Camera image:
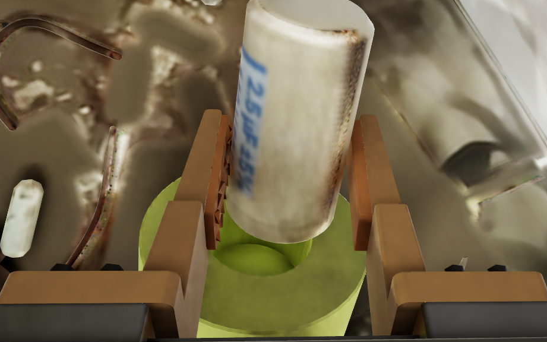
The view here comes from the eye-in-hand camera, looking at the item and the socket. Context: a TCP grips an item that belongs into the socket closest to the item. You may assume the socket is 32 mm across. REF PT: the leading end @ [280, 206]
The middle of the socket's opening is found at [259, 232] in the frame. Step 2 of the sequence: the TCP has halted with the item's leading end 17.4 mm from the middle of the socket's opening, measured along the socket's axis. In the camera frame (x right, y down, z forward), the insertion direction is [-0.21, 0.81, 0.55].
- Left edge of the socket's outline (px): [205, 223]
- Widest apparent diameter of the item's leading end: 109 px
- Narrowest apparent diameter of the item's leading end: 72 px
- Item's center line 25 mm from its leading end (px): [294, 132]
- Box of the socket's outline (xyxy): [204, 195, 312, 275]
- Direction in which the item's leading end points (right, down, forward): [-0.21, 0.84, 0.50]
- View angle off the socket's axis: 43°
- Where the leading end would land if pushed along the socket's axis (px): [271, 249]
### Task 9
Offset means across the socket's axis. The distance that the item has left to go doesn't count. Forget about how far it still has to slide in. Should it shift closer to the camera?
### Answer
No
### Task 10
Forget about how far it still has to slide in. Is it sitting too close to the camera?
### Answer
Yes
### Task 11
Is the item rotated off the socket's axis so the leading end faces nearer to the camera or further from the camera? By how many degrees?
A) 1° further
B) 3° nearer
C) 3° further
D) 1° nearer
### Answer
B
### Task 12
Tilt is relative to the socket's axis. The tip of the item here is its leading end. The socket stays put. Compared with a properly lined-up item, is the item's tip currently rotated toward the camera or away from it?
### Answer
The tip is rotated 3° toward the camera.
